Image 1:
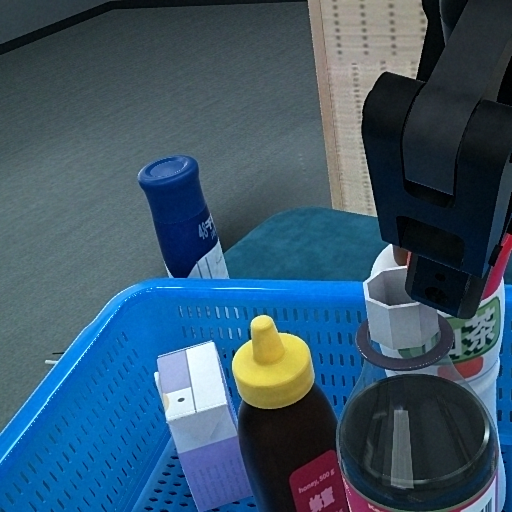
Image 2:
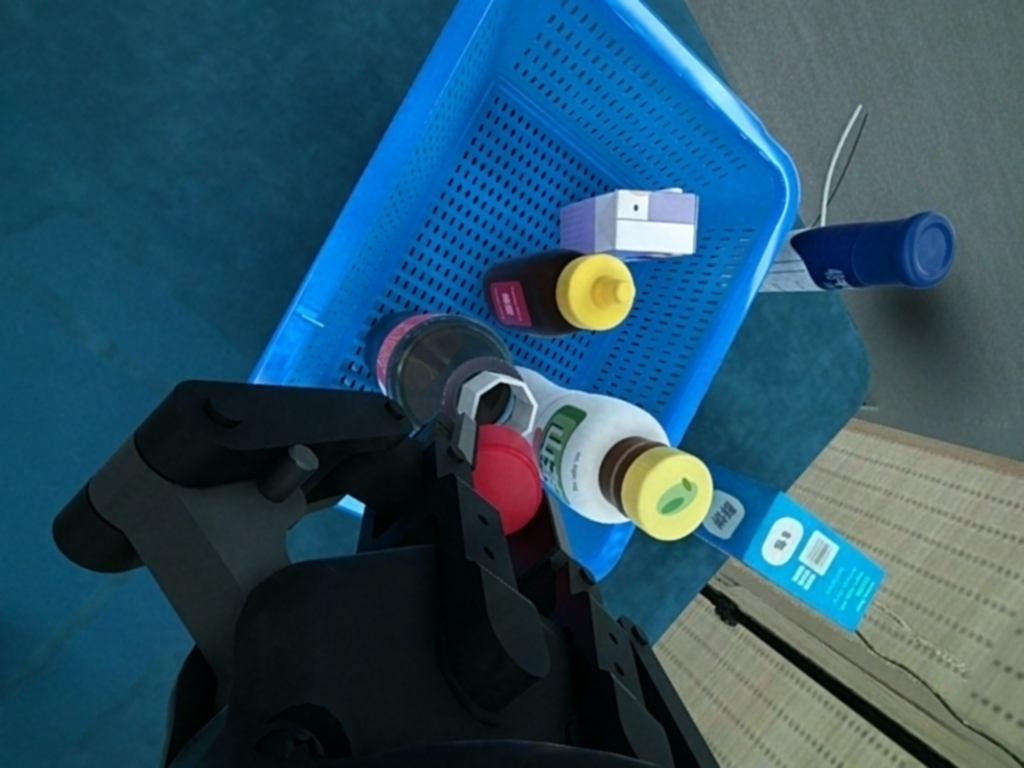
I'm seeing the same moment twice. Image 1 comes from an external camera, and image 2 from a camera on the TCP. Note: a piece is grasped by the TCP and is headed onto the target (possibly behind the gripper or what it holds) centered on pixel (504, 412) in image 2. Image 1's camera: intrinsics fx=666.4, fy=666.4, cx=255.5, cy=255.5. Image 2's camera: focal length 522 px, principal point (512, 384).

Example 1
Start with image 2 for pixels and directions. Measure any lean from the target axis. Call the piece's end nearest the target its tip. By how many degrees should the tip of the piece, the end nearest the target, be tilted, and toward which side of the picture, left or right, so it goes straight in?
17° to the left

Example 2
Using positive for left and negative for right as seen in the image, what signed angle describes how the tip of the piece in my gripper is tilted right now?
-17°

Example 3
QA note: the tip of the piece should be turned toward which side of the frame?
Left

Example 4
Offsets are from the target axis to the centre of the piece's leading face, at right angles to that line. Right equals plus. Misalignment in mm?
-6.6 mm

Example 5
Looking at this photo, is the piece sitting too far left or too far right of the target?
It's sitting too far left.

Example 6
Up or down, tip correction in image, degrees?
Down 4°

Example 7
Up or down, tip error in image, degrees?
Up 4°

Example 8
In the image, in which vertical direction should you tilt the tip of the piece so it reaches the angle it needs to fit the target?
Down

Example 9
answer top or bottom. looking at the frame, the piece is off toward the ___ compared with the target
bottom

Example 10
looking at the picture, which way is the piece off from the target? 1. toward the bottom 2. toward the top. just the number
1
